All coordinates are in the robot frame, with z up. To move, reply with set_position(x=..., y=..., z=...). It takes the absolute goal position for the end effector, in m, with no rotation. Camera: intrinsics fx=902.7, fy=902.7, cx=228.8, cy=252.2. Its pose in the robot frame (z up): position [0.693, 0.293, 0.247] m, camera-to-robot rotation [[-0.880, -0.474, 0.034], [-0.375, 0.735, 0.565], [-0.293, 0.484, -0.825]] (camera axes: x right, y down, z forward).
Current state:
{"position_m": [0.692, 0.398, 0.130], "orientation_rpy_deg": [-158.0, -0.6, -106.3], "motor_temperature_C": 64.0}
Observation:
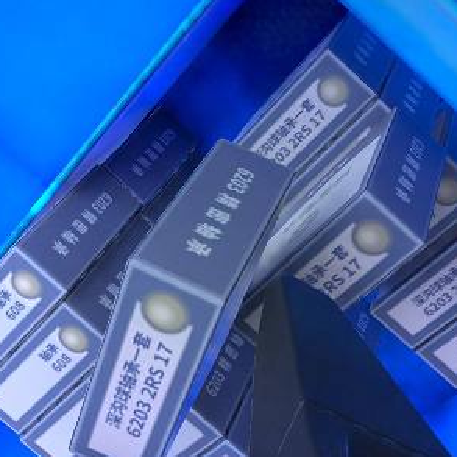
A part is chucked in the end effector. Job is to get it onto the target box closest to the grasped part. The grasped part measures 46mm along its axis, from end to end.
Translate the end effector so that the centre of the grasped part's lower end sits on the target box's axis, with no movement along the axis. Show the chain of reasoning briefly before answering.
Now at [0.692, 0.398, 0.130]
Move by [0.000, -0.005, 0.000]
x: 0.692 + 0.000 = 0.692
y: 0.398 - 0.005 = 0.393
z: 0.130 + 0.000 = 0.130
Final answer: set_position(x=0.692, y=0.393, z=0.130)
